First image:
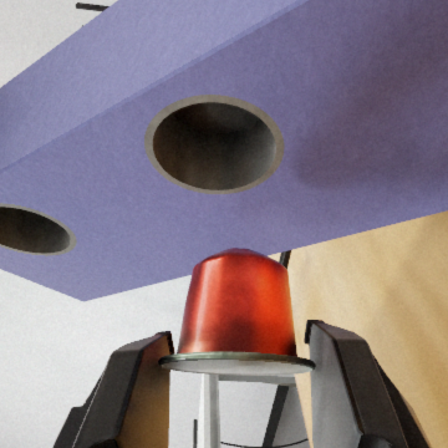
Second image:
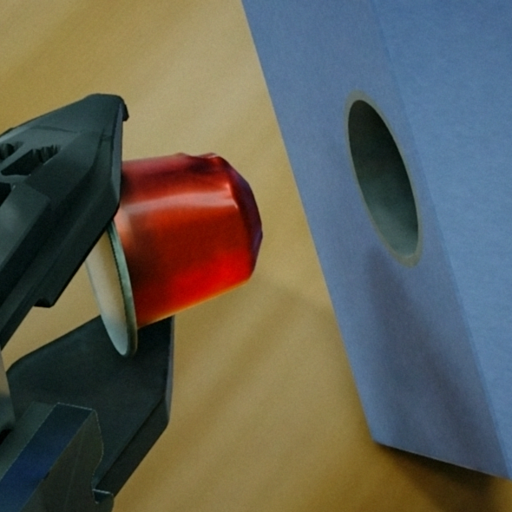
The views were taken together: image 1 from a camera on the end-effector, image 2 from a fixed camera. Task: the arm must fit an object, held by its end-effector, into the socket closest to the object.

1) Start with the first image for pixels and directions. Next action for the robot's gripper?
Swing the object's tail end 6 degrees toward the viewer, pivoting on its leading end. Shift the object 6.4 mm to the left and 10.7 mm toward the viewer. Then push it straight in.
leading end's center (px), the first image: [239, 256]
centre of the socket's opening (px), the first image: [214, 152]
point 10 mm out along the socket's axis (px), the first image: [213, 192]
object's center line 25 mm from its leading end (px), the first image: [236, 359]
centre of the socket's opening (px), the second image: [382, 178]
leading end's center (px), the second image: [253, 211]
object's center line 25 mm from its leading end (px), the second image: [110, 248]
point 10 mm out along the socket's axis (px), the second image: [328, 197]
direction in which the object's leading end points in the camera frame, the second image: [0.95, -0.25, 0.17]
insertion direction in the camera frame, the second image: [0.92, -0.32, 0.25]
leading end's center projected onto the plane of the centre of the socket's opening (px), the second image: [358, 176]
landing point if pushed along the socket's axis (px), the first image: [240, 183]
